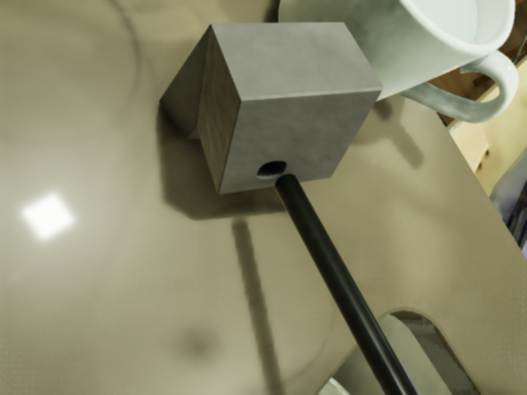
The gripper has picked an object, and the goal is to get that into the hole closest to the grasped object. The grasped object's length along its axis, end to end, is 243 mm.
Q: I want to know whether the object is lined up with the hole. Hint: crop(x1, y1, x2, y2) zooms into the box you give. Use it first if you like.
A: crop(190, 120, 320, 250)
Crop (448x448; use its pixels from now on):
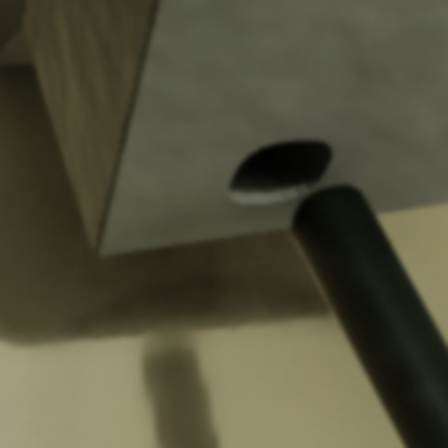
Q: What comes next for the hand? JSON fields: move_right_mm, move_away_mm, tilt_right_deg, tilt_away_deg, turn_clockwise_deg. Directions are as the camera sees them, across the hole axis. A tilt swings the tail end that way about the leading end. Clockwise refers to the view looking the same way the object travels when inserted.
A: {"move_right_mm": -2.7, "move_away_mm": -3.9, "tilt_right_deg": -6, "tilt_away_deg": -1, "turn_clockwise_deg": 0}
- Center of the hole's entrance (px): x=280, y=173
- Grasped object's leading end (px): x=321, y=202
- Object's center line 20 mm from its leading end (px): x=410, y=367
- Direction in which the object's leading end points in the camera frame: [-0.40, -0.80, 0.45]
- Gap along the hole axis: 2.7 mm
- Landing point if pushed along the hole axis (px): x=312, y=181
